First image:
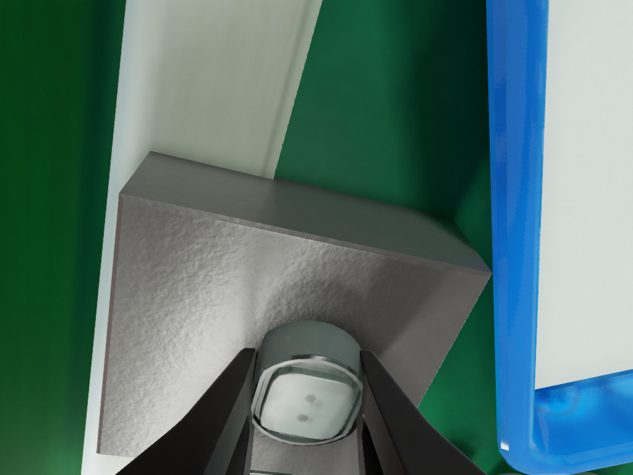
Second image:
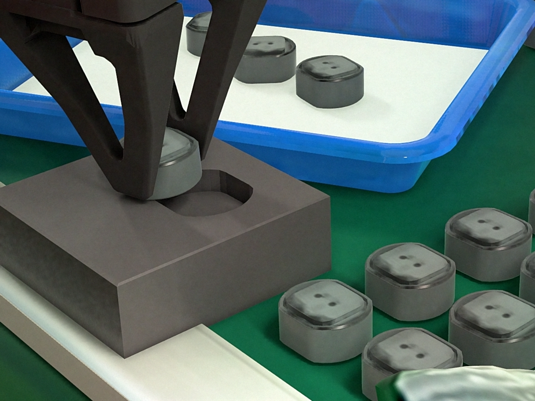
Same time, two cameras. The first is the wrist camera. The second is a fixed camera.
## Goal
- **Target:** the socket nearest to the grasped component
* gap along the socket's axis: 0.7 mm
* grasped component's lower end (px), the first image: [306, 362]
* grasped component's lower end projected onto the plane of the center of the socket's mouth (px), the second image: [160, 182]
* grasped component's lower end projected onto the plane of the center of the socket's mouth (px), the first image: [306, 360]
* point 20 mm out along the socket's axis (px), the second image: [198, 136]
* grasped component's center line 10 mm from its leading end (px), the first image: [306, 394]
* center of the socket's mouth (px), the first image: [312, 405]
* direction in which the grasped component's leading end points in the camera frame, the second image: [0.09, 0.86, 0.50]
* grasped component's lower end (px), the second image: [160, 180]
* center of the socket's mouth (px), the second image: [201, 192]

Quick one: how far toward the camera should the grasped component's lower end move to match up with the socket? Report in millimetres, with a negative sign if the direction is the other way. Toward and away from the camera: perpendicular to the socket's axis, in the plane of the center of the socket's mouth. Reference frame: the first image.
-16.3

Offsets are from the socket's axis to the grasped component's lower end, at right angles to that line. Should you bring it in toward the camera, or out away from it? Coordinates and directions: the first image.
Out away from it

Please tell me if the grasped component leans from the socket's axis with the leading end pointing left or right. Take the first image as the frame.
right

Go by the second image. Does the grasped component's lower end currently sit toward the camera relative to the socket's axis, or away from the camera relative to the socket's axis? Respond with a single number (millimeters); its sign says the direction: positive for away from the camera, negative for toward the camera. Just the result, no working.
9.5

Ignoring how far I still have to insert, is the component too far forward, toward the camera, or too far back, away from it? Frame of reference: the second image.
It's too far back.
